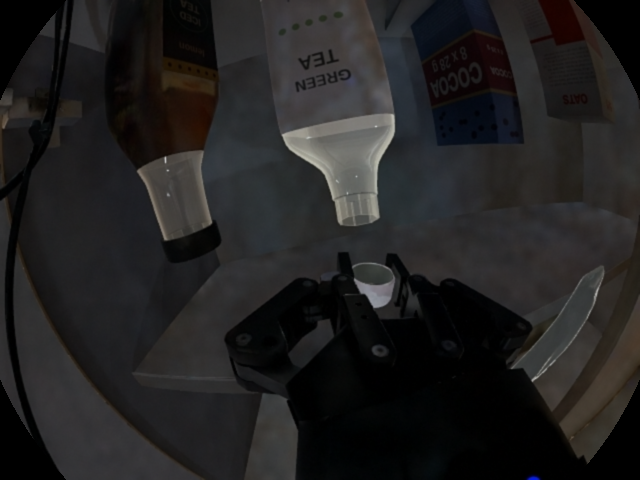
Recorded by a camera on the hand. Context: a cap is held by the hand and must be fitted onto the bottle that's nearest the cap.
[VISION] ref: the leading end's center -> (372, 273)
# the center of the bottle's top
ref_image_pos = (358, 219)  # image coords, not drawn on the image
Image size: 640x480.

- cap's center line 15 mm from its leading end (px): (369, 292)
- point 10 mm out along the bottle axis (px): (360, 235)
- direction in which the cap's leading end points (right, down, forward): [0.03, -0.93, -0.38]
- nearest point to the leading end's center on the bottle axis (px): (364, 273)
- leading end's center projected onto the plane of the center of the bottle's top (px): (366, 219)
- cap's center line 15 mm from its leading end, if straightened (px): (373, 293)

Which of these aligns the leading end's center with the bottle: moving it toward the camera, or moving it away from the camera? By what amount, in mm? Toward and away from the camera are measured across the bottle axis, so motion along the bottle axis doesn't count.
Can't tell exactly from this view: somewhere between 2.0 mm toward and 8.0 mm away. I'd look again from closer, or from another side.

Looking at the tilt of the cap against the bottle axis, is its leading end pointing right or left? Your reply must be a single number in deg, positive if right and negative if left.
11.8

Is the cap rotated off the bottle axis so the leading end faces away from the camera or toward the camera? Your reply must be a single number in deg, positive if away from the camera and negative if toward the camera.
-1.7
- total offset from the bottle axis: 4.8 mm
